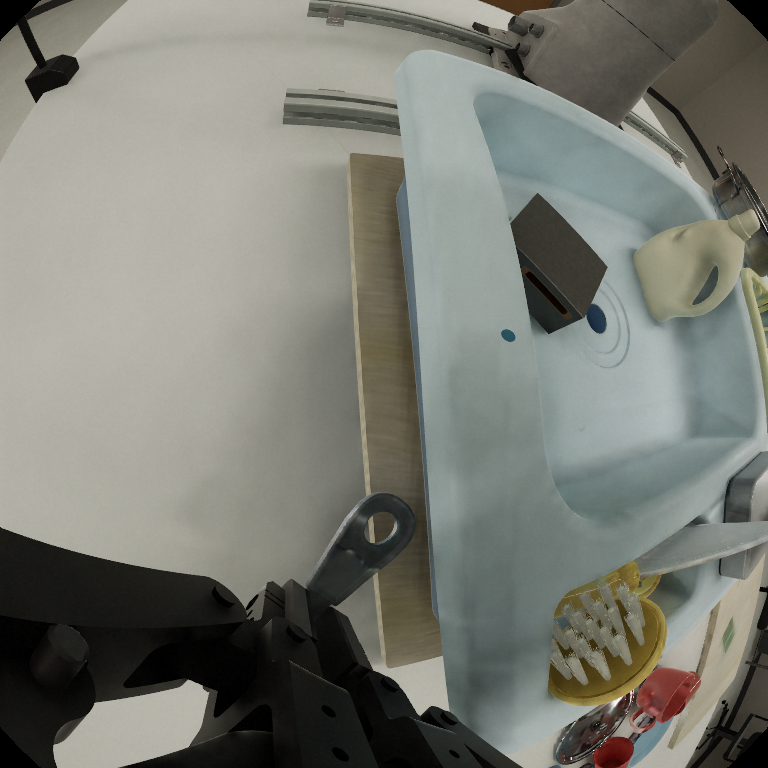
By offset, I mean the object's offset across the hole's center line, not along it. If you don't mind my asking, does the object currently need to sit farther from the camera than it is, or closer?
closer
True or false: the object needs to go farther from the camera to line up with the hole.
False
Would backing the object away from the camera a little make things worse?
Yes
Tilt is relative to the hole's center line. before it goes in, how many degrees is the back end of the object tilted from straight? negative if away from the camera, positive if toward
+4.4°
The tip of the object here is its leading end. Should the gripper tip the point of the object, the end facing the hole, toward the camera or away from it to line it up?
Toward the camera
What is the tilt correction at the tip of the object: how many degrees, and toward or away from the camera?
4.4° toward the camera
